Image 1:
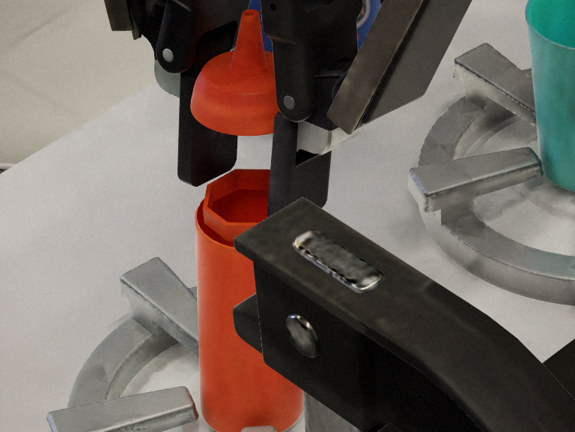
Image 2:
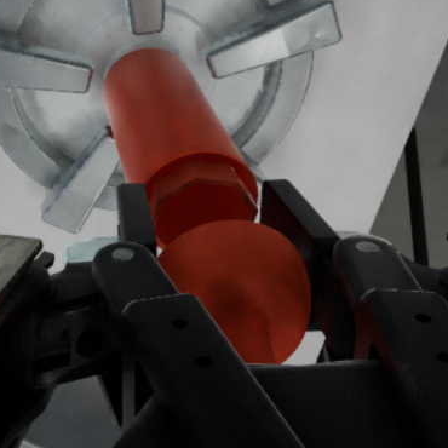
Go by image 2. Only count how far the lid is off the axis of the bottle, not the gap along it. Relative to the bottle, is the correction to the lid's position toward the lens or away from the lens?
Away from the lens

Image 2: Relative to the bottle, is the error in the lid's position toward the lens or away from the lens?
Toward the lens

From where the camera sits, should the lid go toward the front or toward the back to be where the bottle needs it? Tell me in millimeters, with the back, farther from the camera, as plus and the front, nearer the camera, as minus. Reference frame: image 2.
+6.3 mm

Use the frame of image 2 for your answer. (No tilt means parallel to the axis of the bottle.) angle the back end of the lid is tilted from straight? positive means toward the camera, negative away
+8°

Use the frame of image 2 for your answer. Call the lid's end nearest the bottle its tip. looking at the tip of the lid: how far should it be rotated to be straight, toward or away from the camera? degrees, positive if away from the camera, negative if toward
-8°

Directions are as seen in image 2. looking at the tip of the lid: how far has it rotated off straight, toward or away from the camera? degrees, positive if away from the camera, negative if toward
+8°
